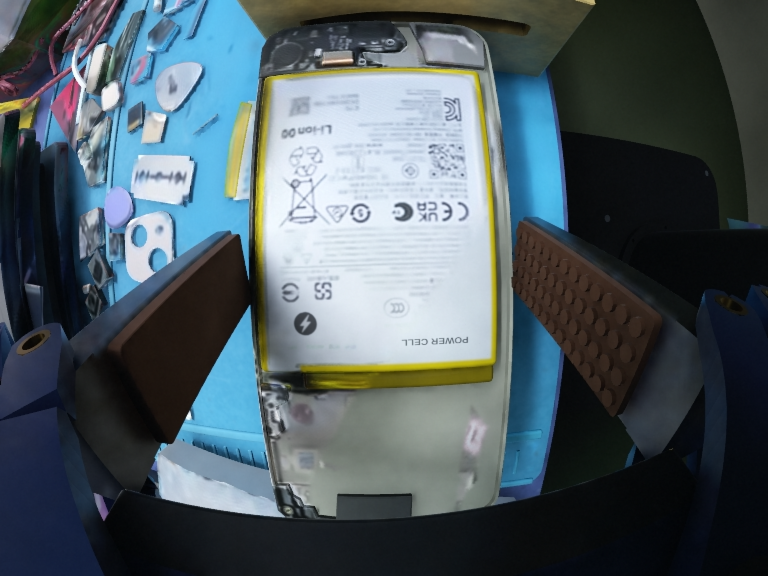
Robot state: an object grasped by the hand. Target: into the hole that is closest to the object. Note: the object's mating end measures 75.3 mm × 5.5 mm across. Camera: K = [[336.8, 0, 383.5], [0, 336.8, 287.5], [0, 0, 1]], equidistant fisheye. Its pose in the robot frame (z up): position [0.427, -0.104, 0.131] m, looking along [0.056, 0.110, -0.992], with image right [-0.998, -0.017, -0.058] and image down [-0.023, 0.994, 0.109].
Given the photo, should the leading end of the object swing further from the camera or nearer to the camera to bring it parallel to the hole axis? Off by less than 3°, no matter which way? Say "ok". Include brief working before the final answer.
If it were straight, the object would be seen about 51° from end-on
It's seen about 47° from end-on
Its rear end leans 51 - 47 = 4° nearer to the camera, so its leading end points further from the camera
=> Nearer
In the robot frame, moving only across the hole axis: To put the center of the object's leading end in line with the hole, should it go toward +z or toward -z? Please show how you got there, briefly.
Move to the right ≈ 13.7 mm, along [-1.00, 0.00, -0.03]
Move further from the camera ≈ -1.5 mm, along [0.03, 0.00, -1.00]
z: 13.7 × -0.03 + -1.5 × -1.0 = 1.1 mm
=> +z
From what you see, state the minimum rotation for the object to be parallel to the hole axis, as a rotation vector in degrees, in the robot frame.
[-4, 0, -2]
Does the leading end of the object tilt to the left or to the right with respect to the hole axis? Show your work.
Leading end at (375, 23)
50 mm back along its center line: (376, 152)
If it were straight, that would be at (371, 156)
The difference has a component of 6.4 px to the right
At about 3.44 px/mm, that's 6.4 / 3.44 = 1.9 mm
Its rear end leans asin(1.9 / 50) = 2° that way, so its leading end points to the left
=> Left
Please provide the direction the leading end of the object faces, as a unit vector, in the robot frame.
[0.04, -1.00, -0.07]
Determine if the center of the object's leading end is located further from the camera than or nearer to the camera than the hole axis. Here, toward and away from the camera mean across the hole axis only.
Further
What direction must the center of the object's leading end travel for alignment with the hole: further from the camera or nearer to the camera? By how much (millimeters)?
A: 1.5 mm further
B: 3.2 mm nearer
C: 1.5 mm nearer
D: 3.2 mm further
C
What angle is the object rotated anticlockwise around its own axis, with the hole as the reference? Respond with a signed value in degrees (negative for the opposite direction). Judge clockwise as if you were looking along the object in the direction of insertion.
-5
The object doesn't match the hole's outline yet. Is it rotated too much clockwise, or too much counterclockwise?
It's rotated too much clockwise.
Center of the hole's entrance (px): (416, 19)
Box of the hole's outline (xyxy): [302, 11, 530, 35]
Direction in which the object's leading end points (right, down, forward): [-0.02, -1.00, -0.04]
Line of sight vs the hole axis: 51°
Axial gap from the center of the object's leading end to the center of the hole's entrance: 1.3 mm
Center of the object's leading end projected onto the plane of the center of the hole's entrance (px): (375, 21)
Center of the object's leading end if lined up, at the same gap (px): (416, 21)
